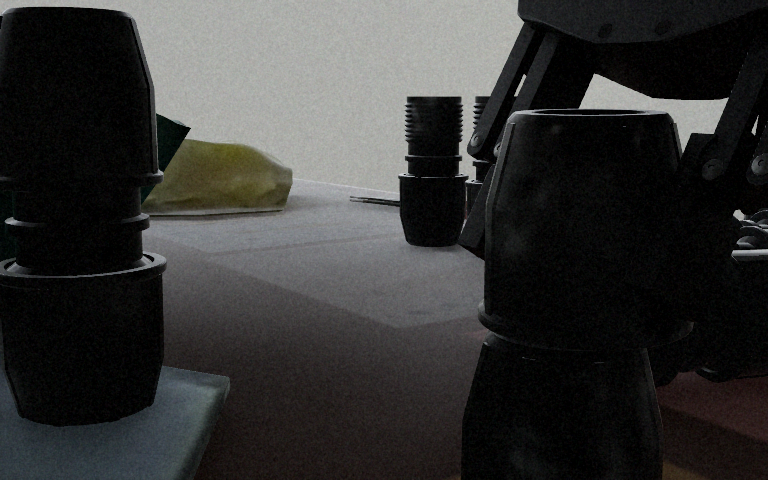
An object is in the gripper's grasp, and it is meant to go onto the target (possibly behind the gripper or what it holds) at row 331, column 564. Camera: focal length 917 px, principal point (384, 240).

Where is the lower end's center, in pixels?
(582, 319)
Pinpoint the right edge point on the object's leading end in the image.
(692, 324)
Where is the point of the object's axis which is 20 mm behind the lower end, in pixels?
(585, 231)
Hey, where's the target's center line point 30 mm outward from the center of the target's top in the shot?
(568, 195)
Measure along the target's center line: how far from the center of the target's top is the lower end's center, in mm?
2 mm
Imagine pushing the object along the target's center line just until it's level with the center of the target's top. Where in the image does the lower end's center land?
(582, 327)
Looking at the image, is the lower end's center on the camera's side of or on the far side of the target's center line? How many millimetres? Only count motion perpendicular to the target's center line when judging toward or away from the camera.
4 mm to the far side
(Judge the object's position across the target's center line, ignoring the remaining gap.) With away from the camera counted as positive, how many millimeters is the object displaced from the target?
4 mm
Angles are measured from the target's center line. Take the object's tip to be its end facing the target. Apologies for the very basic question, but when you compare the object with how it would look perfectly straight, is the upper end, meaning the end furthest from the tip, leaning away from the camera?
No
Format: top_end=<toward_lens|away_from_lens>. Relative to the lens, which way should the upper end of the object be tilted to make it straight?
top_end=away_from_lens
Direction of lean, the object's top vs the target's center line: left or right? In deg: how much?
0°
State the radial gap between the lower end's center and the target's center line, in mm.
6
